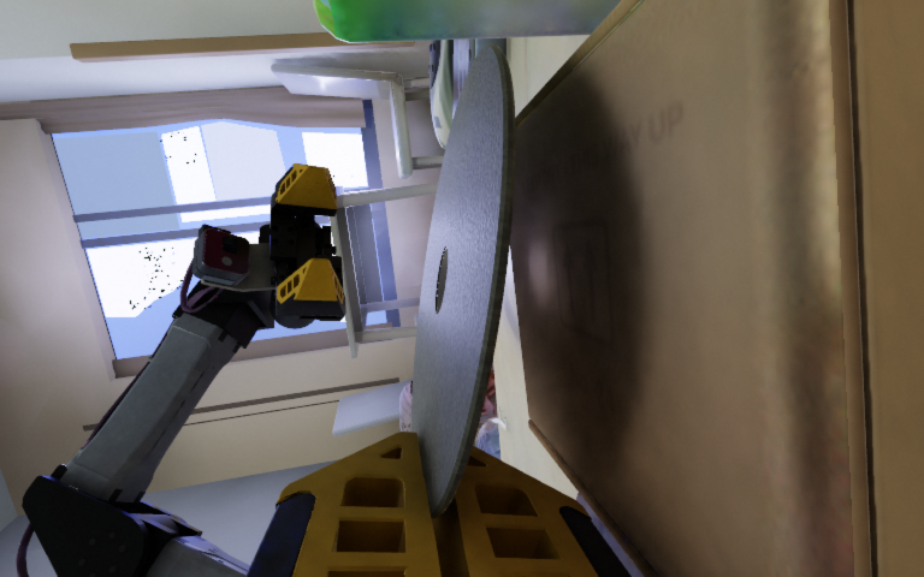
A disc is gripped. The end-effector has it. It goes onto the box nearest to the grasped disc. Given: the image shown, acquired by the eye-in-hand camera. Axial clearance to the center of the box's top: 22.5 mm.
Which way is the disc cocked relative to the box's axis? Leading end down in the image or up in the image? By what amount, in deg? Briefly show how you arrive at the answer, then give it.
Leading end at (451, 281)
10 mm back along its center line: (409, 275)
If it were straight, that would be at (409, 286)
The difference has a component of 10.7 px up in the image
At about 4.3 px/mm, that's 10.7 / 4.3 = 2.5 mm
Its tail end leans asin(2.5 / 10) = 14° that way, so its leading end points down in the image
So: Down, 14 deg
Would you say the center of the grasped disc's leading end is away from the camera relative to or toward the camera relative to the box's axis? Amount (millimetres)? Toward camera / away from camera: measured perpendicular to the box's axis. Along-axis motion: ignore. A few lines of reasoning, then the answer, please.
Leading end at (451, 281), box at (580, 307)
Gap along the axis ≈ 22.5 mm
Pushed straight on, it lands at (543, 270)
Its miss has a component of 32.1 px away from the camera
Scale that way ≈ 1.61 px/mm
Offset = 32.1 / 1.61 = 19.9 mm
So: Away, 19.9 mm
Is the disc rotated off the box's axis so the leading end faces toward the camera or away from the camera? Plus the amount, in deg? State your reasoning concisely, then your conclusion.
If it were straight, the disc would be seen about 83° from end-on
It's seen about 81° from end-on
Its tail end leans 83 - 81 = 2° toward the camera, so its leading end points away from the camera
So: Away, 2 deg
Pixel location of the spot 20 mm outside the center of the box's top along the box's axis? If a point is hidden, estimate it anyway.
(482, 321)
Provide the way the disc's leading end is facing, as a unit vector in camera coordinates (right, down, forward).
[0.98, 0.13, 0.18]
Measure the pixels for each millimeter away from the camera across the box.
2.0
